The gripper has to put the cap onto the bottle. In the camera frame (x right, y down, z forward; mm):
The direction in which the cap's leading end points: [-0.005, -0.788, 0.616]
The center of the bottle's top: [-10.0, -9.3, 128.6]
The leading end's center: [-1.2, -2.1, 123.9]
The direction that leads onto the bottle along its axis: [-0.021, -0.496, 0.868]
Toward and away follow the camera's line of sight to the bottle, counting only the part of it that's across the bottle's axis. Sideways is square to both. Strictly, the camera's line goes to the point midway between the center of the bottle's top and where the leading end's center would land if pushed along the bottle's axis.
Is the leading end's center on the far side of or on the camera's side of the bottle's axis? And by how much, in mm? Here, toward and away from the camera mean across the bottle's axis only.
Far side, 3.4 mm
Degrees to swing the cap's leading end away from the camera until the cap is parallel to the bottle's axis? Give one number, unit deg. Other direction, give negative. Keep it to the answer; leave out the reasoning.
22
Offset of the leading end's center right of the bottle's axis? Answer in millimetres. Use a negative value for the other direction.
8.9
